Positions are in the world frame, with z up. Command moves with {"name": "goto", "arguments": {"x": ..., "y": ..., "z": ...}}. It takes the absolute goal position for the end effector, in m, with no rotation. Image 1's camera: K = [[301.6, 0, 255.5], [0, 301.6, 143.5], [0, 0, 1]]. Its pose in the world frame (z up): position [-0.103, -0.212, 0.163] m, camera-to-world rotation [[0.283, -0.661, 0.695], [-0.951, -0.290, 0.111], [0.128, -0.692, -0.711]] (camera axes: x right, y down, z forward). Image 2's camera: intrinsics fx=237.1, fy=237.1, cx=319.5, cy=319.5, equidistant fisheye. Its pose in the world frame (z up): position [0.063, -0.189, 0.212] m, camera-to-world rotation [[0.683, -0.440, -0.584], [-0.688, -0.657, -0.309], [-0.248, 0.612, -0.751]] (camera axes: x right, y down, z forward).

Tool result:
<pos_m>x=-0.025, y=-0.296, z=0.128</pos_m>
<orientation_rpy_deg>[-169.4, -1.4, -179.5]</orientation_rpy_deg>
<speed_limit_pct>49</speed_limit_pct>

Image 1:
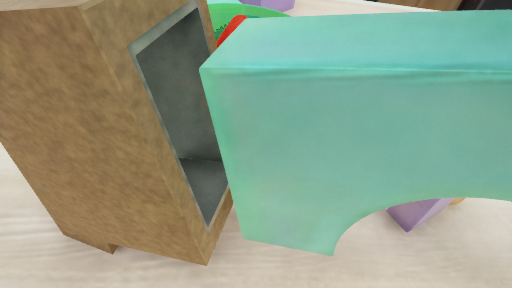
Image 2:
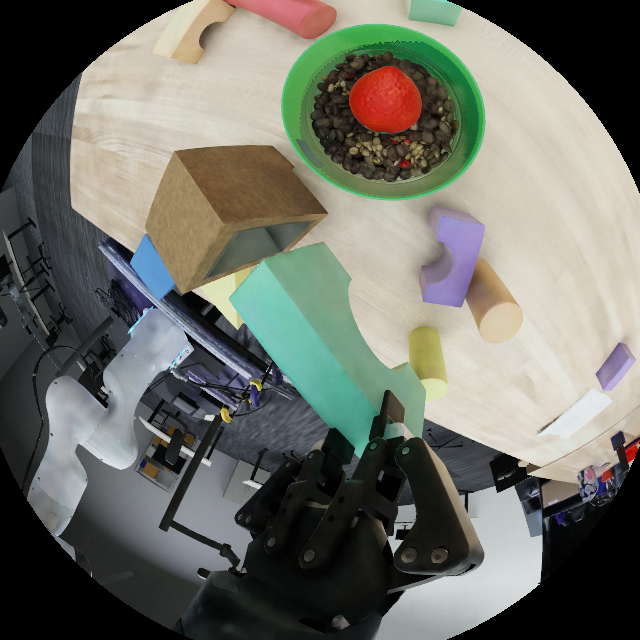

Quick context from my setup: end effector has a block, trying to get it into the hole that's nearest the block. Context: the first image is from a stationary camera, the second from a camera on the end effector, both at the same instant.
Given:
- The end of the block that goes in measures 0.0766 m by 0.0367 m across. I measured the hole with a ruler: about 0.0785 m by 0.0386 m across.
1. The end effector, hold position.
{"name": "goto", "arguments": {"x": -0.025, "y": -0.296, "z": 0.128}}
